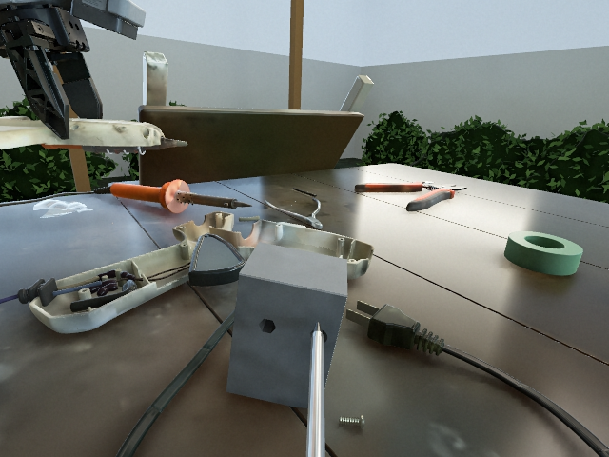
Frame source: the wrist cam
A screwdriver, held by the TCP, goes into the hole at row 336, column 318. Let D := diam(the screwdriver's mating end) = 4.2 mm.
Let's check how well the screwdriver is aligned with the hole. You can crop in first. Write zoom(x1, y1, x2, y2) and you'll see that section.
zoom(270, 270, 390, 390)
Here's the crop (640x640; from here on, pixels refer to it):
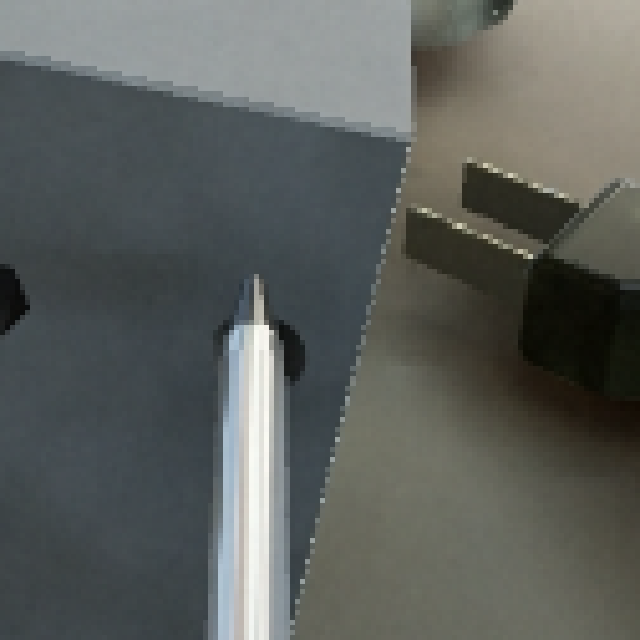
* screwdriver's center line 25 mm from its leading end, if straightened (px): [220, 553]
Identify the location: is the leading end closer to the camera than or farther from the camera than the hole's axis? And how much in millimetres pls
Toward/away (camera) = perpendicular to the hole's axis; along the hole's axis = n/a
closer, 8.0 mm
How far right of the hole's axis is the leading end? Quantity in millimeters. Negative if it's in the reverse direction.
-0.8
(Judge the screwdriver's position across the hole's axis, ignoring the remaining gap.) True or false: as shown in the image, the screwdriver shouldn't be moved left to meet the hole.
True
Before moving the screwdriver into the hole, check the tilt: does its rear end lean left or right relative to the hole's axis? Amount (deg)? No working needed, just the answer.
right, 4 degrees
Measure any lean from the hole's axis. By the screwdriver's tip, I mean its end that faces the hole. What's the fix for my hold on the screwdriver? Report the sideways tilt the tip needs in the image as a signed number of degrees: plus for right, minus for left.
4°
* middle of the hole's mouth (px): [256, 355]
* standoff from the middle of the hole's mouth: 2.5 mm
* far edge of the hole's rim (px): [252, 395]
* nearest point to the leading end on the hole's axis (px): [254, 378]
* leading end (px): [253, 280]
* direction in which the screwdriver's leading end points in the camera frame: [0.04, -0.36, 0.93]
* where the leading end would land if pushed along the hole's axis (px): [255, 258]
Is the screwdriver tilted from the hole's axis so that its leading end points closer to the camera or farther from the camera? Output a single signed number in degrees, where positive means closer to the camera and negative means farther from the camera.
1
